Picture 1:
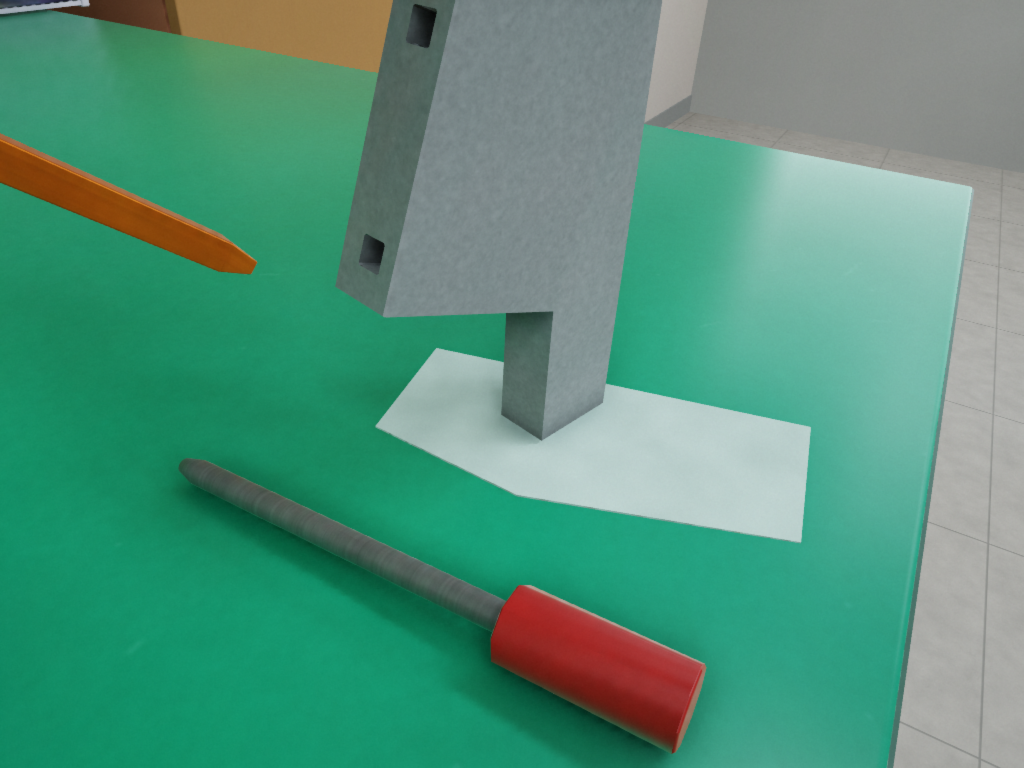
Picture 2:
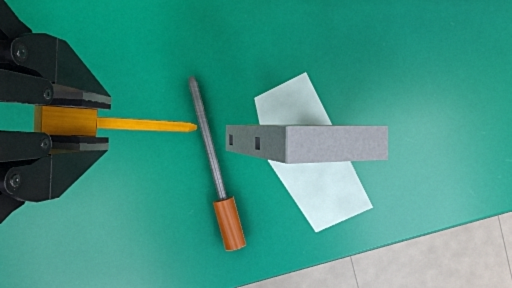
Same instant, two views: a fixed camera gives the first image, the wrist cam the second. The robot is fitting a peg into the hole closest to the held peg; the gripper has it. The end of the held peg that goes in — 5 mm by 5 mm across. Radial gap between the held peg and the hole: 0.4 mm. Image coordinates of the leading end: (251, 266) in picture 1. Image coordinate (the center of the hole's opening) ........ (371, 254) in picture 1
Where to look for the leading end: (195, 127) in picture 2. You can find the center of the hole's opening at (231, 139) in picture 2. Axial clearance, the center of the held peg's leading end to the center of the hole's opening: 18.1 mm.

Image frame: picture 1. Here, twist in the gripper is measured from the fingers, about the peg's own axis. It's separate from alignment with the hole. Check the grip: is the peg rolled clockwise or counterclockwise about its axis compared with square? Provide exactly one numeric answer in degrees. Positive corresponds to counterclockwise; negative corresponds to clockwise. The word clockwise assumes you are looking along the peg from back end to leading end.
-0.7
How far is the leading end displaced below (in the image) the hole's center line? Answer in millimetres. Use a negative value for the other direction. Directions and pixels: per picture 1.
3
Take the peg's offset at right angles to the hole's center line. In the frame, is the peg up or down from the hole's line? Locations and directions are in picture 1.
It's down from the line in the frame.
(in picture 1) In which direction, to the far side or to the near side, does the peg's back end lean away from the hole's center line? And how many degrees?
3.6° to the near side
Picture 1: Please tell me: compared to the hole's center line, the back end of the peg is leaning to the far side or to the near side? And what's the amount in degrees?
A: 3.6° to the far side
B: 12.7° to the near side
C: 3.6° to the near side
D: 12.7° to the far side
C
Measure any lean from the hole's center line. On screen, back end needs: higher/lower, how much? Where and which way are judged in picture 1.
Lower, 19.6°
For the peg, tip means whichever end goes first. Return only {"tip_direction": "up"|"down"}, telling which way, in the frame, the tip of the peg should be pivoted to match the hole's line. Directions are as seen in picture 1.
{"tip_direction": "up"}
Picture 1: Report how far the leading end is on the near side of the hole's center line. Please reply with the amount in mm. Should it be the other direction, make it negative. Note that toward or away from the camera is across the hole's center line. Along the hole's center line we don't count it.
-8
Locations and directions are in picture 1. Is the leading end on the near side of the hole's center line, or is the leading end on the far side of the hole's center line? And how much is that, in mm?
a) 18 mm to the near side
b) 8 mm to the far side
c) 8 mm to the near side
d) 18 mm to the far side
b
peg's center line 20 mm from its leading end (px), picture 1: (133, 215)
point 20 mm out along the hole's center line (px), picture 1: (268, 249)
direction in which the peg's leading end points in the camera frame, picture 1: [0.55, 0.23, 0.80]
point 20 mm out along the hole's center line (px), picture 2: (194, 140)
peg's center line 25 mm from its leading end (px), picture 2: (152, 125)
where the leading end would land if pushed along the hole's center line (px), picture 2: (227, 127)
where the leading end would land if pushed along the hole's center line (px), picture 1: (342, 268)
